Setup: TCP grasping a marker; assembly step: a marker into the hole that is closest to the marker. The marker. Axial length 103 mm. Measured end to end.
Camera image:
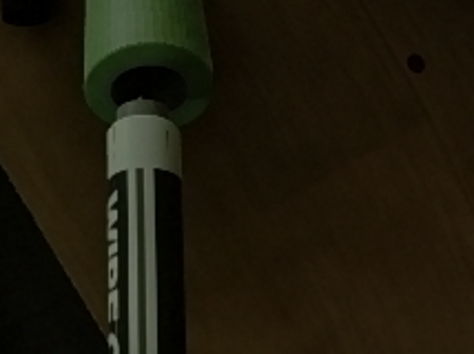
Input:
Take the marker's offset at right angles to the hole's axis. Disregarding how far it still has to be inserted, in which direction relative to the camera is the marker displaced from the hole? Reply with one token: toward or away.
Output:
toward

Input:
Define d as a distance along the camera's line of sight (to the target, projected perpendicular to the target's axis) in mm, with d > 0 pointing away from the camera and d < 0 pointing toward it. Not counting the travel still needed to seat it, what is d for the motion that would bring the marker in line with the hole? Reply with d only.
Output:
4

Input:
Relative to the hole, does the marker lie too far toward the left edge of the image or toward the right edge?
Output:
It lies too far toward the left edge.

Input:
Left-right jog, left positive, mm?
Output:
-2 mm

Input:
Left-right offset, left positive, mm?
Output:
2 mm

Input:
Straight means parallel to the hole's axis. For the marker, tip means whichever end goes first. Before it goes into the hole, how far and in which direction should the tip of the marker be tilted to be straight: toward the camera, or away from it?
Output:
13° away from the camera

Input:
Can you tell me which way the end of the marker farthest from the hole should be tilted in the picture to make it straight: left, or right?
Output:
Right

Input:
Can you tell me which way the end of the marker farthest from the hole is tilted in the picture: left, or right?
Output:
Left
